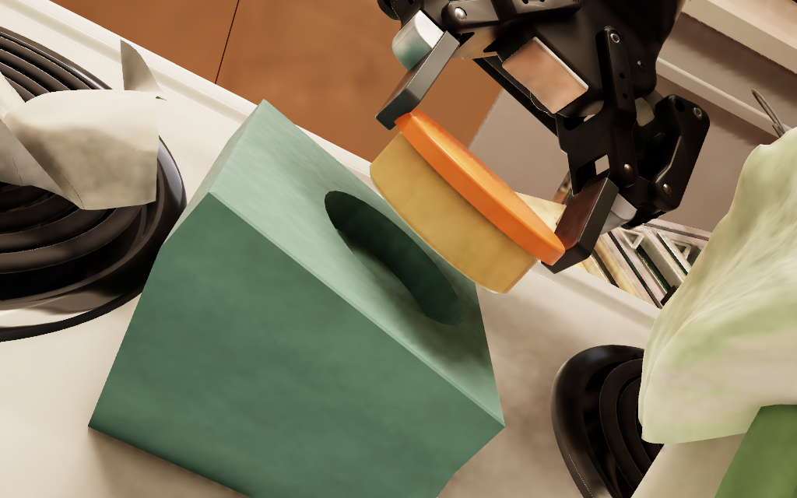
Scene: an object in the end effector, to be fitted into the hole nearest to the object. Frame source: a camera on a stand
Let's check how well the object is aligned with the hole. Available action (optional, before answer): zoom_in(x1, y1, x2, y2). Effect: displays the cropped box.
zoom_in(230, 130, 580, 480)
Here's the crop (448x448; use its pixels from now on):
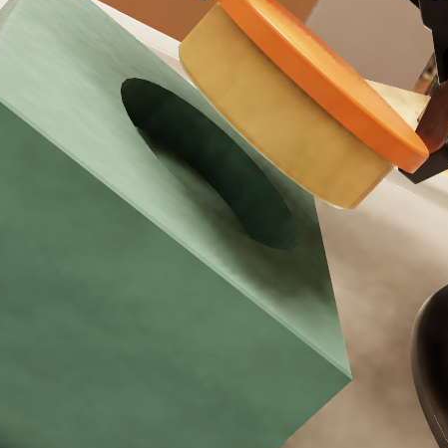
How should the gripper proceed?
Tilt the object's back end 4° toward the viewer, pivoting on its leading end. Move the object 0.0044 m to the left and 0.0090 m away from the viewer. Then slide it straight in.
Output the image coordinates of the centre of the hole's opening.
(211, 161)
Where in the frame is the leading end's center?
(263, 130)
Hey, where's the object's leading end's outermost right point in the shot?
(350, 210)
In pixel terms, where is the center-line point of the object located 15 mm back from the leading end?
(299, 91)
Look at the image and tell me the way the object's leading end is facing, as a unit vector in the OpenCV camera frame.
[-0.66, 0.72, 0.20]
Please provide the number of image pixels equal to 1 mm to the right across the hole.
3.3
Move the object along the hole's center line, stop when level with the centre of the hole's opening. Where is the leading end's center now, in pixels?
(216, 178)
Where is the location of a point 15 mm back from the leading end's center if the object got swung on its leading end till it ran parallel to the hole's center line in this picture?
(299, 93)
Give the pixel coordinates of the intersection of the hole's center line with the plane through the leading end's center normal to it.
(257, 114)
